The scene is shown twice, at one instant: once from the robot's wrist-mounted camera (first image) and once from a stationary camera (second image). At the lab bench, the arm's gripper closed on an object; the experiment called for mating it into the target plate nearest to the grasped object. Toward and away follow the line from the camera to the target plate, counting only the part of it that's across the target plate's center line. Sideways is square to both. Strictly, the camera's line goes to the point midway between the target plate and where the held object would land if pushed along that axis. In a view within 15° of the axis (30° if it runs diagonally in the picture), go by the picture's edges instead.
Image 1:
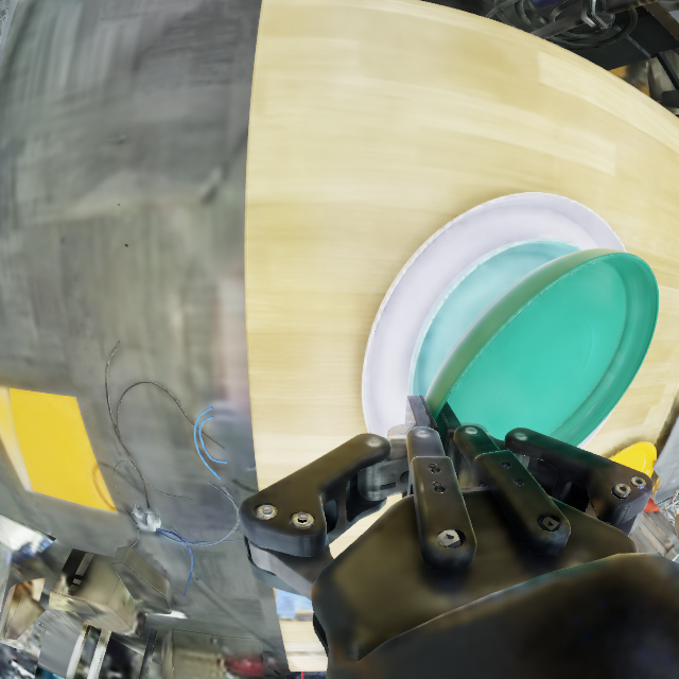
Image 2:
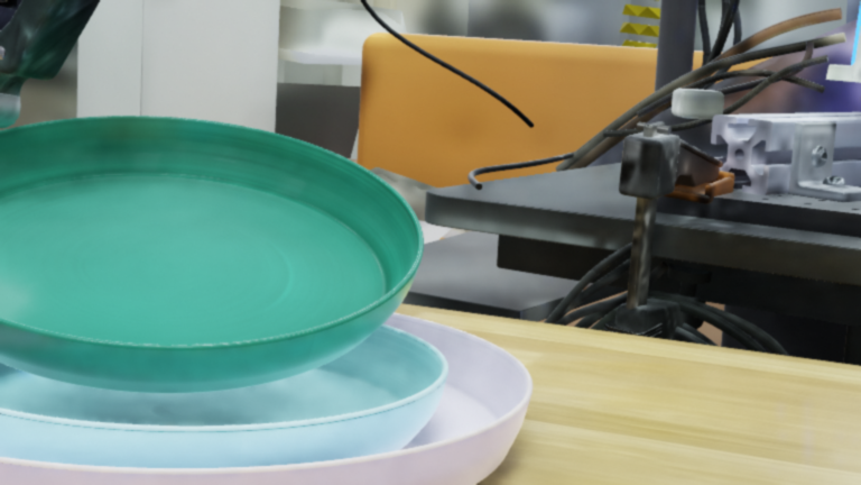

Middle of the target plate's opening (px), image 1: [534, 373]
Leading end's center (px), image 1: [538, 378]
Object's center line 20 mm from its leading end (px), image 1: [557, 399]
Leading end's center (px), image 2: [161, 271]
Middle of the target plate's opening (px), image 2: [186, 351]
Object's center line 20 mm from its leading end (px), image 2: [164, 221]
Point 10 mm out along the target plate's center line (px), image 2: [187, 323]
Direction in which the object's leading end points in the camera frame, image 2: [-0.12, 0.89, 0.43]
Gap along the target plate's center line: 0.025 m
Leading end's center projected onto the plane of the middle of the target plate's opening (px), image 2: [159, 340]
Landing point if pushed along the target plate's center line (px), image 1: [518, 361]
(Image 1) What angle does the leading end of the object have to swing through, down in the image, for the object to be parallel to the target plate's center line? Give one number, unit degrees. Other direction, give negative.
+7
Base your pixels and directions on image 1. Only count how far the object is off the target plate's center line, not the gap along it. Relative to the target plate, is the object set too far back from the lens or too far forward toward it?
Too far forward toward the lens, 19 mm.
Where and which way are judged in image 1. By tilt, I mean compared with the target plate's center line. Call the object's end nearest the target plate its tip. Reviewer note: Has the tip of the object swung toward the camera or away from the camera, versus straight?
The tip has swung 16° toward the camera.
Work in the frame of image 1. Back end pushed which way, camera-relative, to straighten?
Toward the camera.
